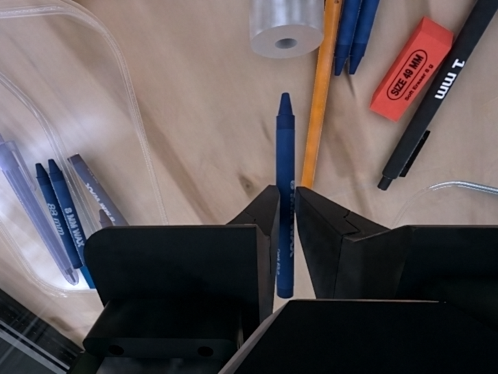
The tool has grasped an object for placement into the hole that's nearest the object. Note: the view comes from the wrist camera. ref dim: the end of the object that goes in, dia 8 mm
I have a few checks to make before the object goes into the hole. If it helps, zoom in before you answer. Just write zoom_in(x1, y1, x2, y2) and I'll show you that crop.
zoom_in(180, 0, 360, 180)
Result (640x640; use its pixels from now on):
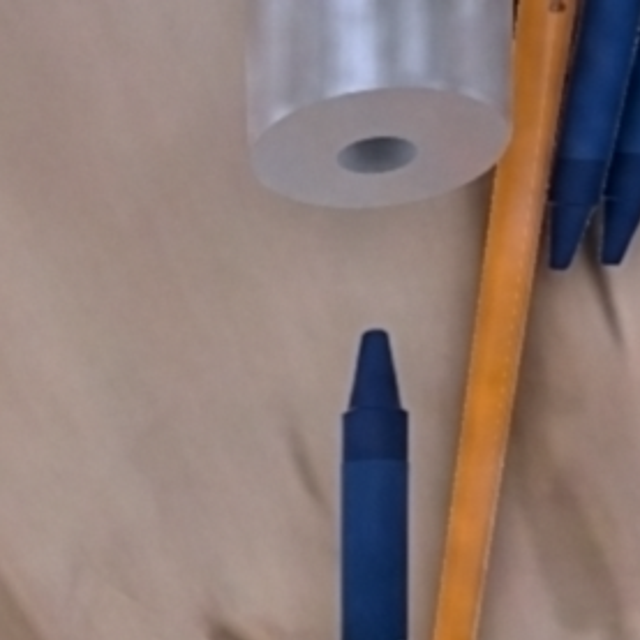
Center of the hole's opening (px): [376, 156]
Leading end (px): [374, 331]
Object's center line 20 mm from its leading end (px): [374, 506]
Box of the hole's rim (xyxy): [336, 136, 417, 173]
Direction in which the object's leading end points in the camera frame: [-0.02, -0.99, -0.13]
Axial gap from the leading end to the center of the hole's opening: 18 mm
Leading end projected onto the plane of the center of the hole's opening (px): [373, 162]
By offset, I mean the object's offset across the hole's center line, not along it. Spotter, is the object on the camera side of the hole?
No
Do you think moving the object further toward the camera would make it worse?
No
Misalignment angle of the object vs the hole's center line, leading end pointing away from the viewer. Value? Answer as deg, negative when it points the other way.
-1
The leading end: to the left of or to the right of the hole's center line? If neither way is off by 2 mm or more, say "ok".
ok
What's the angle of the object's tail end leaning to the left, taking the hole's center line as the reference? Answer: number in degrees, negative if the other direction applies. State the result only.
1
